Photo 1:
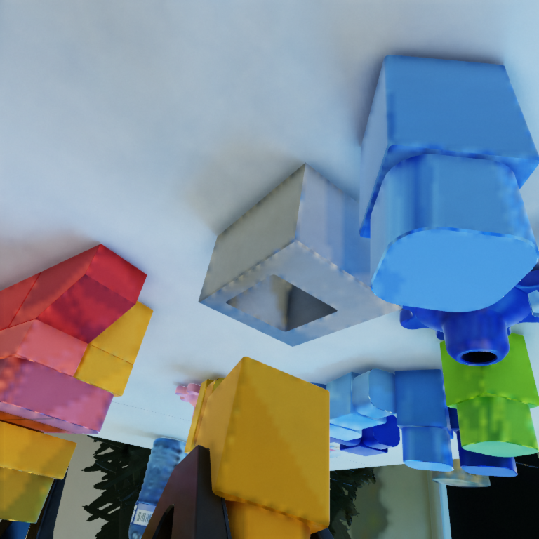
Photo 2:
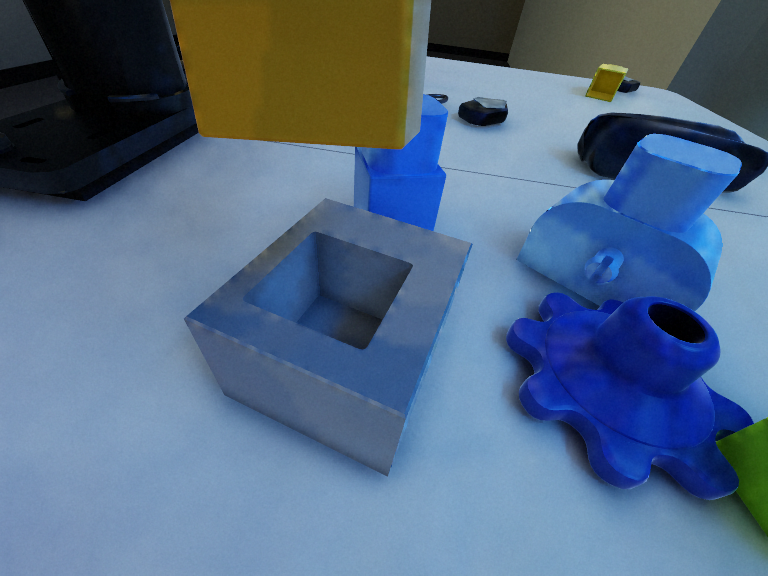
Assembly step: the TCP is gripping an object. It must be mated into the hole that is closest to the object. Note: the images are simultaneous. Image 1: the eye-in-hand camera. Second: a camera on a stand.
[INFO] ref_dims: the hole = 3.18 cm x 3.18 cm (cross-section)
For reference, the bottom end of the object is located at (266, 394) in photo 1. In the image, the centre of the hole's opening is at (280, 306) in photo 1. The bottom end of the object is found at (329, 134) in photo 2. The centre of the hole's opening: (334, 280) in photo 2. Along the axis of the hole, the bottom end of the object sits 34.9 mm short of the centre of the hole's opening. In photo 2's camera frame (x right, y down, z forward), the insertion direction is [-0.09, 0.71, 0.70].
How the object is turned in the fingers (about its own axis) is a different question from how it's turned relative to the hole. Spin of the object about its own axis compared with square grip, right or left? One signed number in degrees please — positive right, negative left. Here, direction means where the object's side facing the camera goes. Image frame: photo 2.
+10
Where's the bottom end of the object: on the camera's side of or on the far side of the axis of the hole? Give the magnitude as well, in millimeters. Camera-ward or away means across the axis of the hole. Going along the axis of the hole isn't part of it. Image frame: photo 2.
far side, 1.9 mm
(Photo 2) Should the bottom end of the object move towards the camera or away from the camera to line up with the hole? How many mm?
towards, 1.9 mm
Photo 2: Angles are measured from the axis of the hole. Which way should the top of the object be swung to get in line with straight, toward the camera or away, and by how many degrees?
Toward the camera, 15°
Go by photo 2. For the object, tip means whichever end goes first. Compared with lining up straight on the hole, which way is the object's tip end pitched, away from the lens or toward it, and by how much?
Toward the lens, 15°
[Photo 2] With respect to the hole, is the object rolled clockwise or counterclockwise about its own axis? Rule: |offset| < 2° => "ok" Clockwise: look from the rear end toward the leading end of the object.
counterclockwise
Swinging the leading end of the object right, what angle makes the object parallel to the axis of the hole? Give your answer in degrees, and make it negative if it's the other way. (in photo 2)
-1
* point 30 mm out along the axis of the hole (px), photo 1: (268, 382)
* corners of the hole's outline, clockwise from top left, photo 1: (224, 302), (273, 273), (338, 310), (285, 332)
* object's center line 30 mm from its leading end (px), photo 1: (252, 492)
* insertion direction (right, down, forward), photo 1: [0.15, -0.82, 0.56]
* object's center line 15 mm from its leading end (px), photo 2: (325, 30)
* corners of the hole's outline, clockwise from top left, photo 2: (240, 299), (313, 230), (414, 264), (364, 351)
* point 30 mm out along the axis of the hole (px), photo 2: (332, 165)
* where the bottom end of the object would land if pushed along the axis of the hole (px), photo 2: (333, 275)
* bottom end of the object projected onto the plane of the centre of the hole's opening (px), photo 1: (280, 304)
